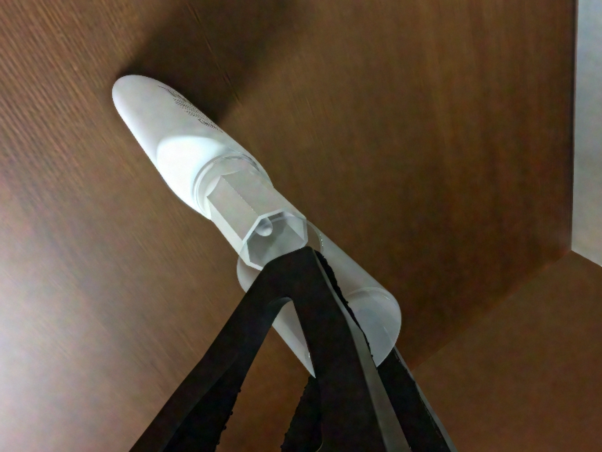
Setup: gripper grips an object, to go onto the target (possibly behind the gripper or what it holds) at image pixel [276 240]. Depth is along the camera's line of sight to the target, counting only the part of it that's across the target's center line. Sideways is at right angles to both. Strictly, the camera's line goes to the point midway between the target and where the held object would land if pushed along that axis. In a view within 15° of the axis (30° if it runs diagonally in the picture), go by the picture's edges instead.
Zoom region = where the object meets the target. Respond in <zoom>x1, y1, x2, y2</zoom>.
<zoom>170, 160, 340, 330</zoom>
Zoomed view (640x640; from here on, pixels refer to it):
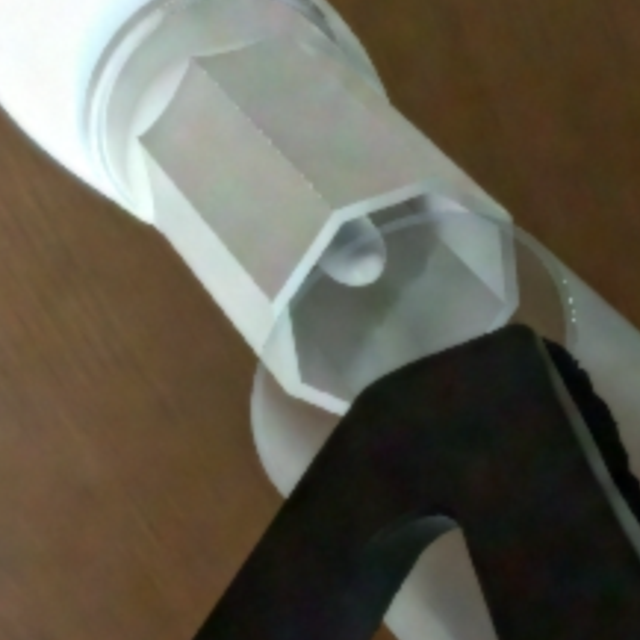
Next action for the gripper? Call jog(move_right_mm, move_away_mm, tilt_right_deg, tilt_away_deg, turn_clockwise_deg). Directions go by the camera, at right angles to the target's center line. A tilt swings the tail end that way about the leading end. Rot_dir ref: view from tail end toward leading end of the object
jog(3.0, 0.2, -1, 4, 0)
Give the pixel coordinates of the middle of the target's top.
[400, 304]
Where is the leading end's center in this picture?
[418, 374]
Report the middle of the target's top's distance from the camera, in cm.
18.2 cm
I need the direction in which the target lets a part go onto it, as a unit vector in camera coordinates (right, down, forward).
[-0.48, -0.46, 0.75]
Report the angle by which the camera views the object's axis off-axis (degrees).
38
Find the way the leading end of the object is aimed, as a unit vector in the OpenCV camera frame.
[-0.46, -0.40, 0.80]
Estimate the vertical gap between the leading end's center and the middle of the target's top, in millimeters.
9
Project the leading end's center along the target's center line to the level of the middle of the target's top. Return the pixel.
[374, 325]
